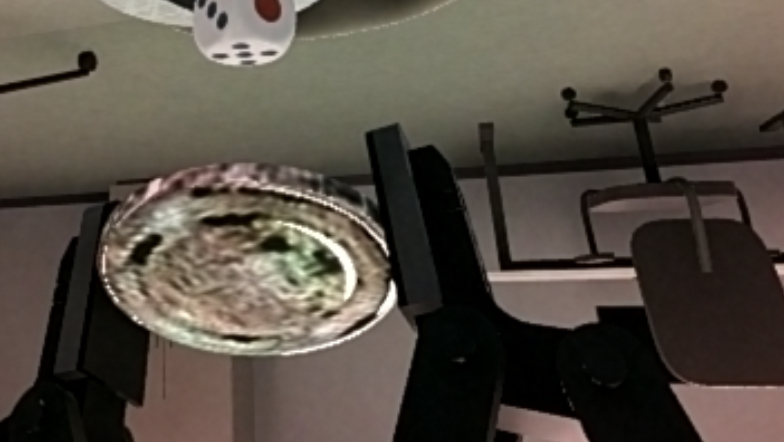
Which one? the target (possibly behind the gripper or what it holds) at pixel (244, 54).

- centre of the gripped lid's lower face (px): [250, 263]
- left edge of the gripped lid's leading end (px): [101, 260]
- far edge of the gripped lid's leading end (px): [248, 340]
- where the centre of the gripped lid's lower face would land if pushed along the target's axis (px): [245, 55]
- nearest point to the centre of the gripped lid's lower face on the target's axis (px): [249, 263]
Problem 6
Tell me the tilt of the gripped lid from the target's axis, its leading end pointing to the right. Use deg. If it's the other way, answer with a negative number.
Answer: 2
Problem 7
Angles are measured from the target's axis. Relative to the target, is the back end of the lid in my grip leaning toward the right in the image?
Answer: No
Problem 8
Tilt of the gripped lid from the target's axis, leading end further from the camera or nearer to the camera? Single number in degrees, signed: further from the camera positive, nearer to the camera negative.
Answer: 31
